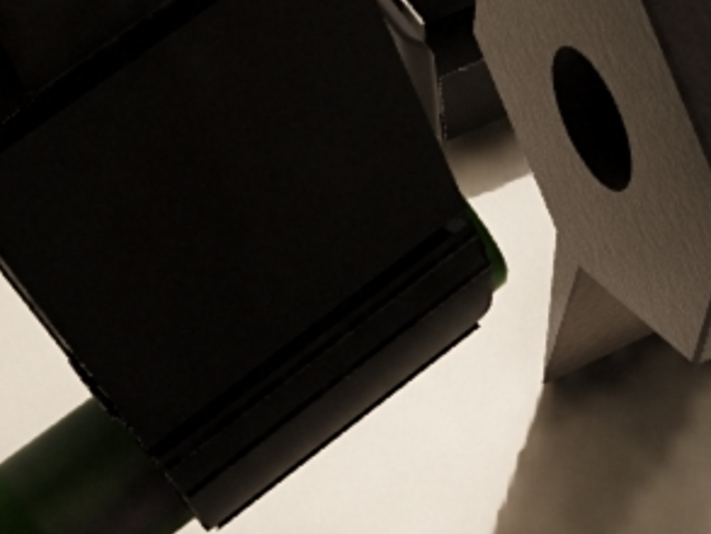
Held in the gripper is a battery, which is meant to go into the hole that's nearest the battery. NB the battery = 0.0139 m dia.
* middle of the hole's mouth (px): (591, 119)
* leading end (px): (467, 217)
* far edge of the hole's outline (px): (566, 130)
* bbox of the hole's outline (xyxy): [552, 46, 631, 191]
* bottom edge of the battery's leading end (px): (512, 278)
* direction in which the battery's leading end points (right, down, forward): [0.77, -0.59, 0.25]
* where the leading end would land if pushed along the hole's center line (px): (610, 155)
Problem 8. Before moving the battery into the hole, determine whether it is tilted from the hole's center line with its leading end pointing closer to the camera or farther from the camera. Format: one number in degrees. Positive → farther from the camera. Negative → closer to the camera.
-6
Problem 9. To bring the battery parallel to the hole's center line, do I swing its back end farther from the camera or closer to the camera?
closer
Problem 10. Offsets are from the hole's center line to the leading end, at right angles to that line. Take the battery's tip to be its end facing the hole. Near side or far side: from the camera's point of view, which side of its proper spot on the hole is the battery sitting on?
Near side
